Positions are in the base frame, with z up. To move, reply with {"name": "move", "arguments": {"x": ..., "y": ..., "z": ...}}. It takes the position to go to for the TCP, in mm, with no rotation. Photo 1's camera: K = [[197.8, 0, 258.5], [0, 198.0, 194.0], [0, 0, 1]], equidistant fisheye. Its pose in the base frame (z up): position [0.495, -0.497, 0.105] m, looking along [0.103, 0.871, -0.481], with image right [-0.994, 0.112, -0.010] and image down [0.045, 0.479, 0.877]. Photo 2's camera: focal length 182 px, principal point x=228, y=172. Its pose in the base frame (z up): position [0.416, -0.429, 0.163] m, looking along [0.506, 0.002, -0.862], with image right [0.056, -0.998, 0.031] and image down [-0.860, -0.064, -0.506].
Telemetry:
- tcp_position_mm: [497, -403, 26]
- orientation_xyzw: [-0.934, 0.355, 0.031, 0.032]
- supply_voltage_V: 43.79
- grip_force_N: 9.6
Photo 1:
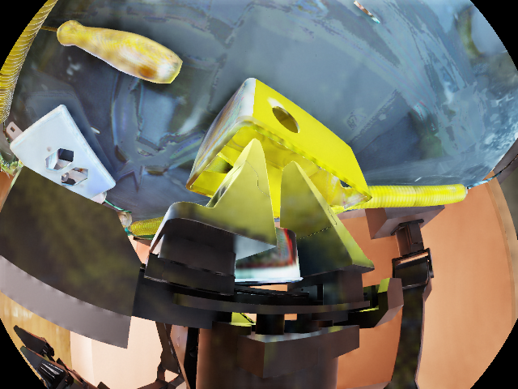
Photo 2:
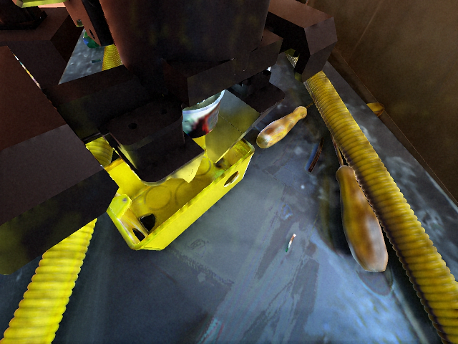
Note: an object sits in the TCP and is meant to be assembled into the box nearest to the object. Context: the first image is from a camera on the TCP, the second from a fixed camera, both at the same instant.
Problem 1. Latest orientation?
[-0.934, 0.355, 0.031, 0.032]

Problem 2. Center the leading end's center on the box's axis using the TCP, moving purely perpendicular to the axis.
{"name": "move", "arguments": {"x": 480, "y": -392, "z": 26}}
